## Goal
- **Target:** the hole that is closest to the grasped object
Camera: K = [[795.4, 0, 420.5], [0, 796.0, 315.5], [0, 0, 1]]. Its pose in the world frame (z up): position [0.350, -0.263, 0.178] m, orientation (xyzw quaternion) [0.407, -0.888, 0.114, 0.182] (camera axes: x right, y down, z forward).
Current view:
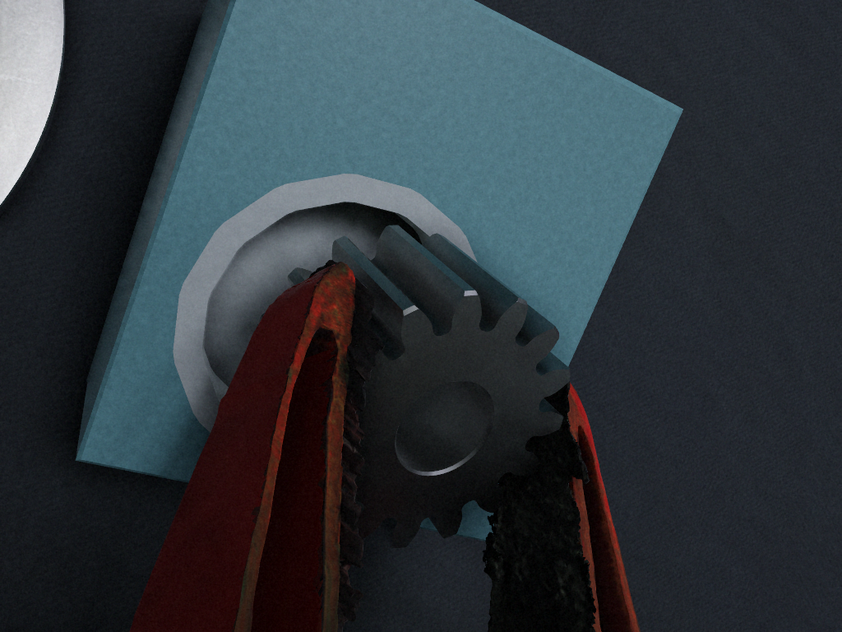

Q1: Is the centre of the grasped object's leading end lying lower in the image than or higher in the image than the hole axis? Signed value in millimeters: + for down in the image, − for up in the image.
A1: 0.7
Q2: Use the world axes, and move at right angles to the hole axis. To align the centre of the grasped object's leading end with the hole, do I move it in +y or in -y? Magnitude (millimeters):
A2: +y, 3.6 mm
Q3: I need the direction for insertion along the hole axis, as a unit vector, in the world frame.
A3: [0.21, -0.29, -0.93]
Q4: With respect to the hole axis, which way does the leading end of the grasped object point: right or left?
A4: left
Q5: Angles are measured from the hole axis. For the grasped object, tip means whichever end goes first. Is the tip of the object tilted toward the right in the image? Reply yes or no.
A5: no
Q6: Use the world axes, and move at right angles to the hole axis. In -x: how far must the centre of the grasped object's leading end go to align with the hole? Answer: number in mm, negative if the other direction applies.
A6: -3.2
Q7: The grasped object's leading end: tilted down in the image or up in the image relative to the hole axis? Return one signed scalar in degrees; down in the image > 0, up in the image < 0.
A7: -10
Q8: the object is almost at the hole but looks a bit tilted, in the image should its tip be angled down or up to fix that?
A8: its tip should be angled down.
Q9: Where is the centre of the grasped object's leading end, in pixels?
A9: [375, 345]
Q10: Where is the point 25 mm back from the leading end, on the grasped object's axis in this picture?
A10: [445, 428]
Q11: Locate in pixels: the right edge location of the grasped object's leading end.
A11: [486, 324]
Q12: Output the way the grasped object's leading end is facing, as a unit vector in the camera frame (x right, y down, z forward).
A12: [-0.44, -0.44, 0.79]
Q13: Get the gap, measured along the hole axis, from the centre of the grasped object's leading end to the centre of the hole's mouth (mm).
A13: 4.6 mm
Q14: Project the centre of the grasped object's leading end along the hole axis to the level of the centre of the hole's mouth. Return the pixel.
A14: [368, 336]
